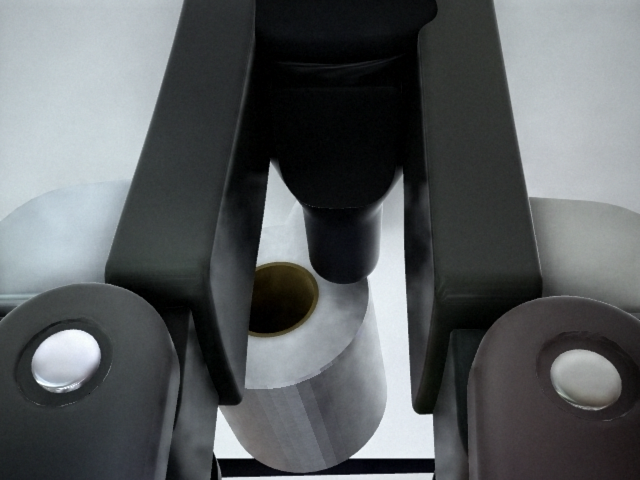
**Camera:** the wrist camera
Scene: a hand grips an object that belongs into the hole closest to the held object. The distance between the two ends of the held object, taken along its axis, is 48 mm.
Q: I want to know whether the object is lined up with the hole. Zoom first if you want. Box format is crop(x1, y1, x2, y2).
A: crop(130, 50, 490, 410)
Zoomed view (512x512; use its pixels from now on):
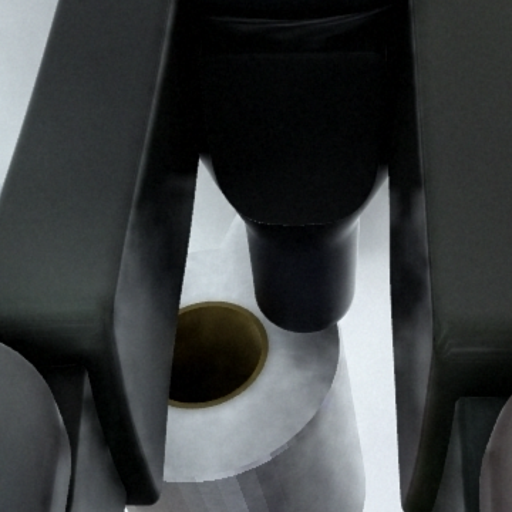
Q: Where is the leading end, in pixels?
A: (304, 290)
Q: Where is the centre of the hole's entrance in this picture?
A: (202, 352)
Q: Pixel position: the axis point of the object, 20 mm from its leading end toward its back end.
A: (301, 181)
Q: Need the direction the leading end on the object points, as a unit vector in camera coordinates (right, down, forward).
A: [0.04, 0.50, 0.86]
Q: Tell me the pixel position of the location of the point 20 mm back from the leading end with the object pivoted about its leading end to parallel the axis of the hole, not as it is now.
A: (277, 155)
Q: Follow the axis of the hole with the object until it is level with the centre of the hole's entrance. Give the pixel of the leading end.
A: (308, 308)
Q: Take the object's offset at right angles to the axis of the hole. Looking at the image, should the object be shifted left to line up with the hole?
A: Yes
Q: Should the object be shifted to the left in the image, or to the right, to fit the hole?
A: It should be shifted to the left.
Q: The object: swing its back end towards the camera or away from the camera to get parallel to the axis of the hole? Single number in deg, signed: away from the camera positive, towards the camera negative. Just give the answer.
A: 11
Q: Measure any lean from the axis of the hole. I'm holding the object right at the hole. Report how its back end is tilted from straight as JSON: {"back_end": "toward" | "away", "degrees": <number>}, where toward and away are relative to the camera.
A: {"back_end": "toward", "degrees": 11}
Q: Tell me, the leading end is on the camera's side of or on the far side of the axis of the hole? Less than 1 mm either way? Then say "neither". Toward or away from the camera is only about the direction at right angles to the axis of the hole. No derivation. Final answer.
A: far side
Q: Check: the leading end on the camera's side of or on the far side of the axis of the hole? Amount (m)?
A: 0.0020 m to the far side
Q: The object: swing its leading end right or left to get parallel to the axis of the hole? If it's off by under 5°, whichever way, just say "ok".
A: ok
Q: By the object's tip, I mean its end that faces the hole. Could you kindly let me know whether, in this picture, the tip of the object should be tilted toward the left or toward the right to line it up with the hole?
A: The tip should be tilted toward the right.
